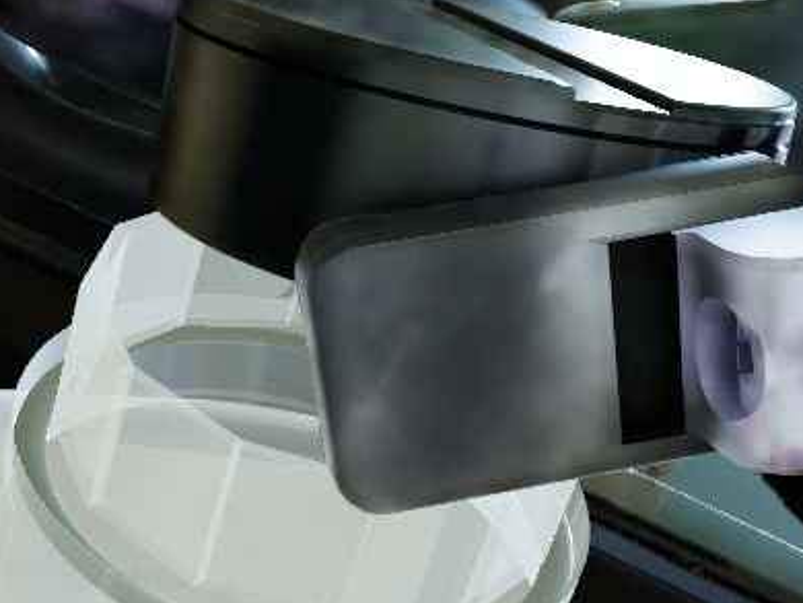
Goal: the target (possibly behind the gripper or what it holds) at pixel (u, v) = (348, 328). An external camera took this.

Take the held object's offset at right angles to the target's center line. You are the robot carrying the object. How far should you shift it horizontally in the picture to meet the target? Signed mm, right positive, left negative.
-6 mm
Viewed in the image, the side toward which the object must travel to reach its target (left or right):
Left
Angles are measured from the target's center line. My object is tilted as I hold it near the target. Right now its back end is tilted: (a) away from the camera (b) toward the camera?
a
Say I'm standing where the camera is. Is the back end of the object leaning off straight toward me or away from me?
Away
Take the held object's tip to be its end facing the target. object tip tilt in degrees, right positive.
6
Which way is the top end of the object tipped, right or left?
It's tipped left.
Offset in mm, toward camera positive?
-4 mm
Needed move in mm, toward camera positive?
4 mm
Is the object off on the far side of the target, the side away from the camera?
Yes
